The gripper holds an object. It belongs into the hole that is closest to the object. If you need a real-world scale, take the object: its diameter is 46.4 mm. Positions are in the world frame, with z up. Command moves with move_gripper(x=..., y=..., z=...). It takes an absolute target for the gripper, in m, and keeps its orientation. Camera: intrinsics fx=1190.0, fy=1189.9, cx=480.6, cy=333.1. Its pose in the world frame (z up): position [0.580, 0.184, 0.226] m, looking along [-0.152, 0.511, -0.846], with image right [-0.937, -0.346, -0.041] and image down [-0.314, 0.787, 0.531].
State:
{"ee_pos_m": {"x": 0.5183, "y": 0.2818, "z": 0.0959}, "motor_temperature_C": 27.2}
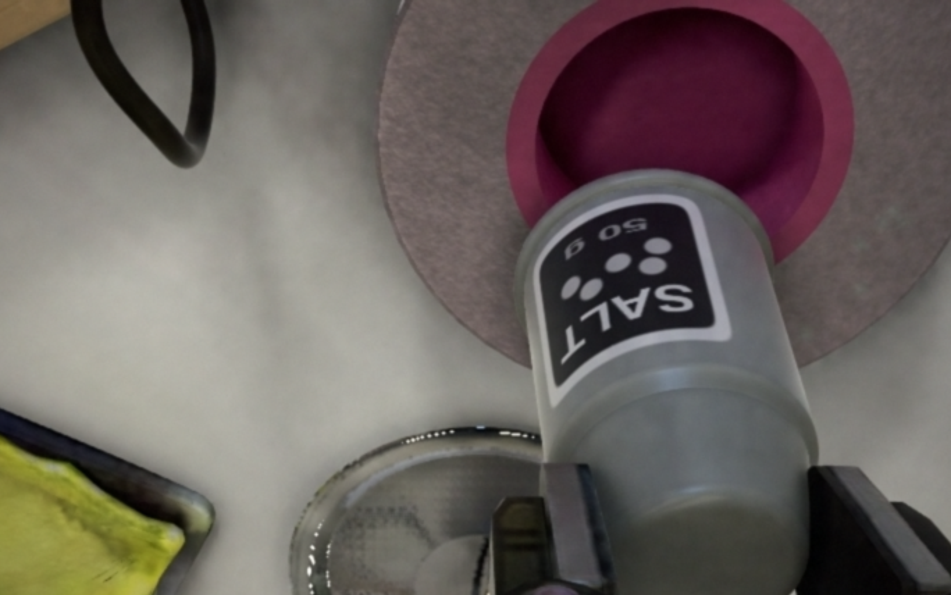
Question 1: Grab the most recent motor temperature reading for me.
27.2 C
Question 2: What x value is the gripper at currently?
0.5183
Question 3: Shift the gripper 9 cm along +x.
move_gripper(x=0.6083, y=0.2818, z=0.0959)
